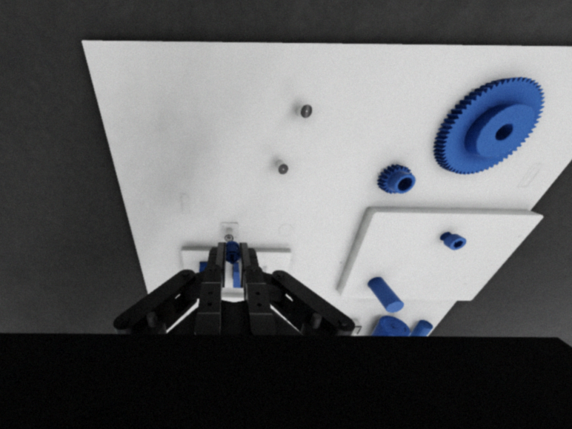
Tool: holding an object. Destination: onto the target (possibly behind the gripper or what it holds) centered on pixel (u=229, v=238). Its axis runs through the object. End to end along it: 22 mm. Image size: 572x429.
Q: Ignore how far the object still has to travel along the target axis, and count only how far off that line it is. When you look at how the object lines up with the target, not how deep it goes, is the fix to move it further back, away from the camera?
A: No
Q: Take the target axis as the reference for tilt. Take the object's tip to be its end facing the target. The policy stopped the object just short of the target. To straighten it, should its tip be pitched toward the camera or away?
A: Its tip should be pitched away from the camera.
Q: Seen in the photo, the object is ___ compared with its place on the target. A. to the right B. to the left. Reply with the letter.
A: A
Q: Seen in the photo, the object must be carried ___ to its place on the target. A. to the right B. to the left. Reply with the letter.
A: B
